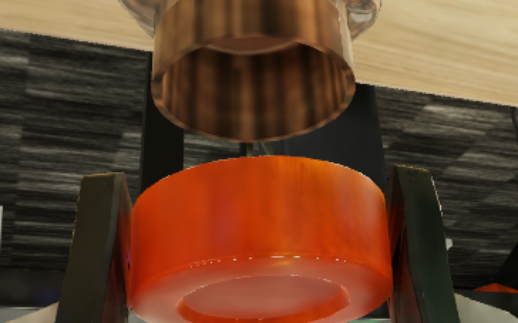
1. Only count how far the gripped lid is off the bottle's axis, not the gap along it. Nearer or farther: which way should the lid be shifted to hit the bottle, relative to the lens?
Nearer

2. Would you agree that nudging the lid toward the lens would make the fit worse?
No
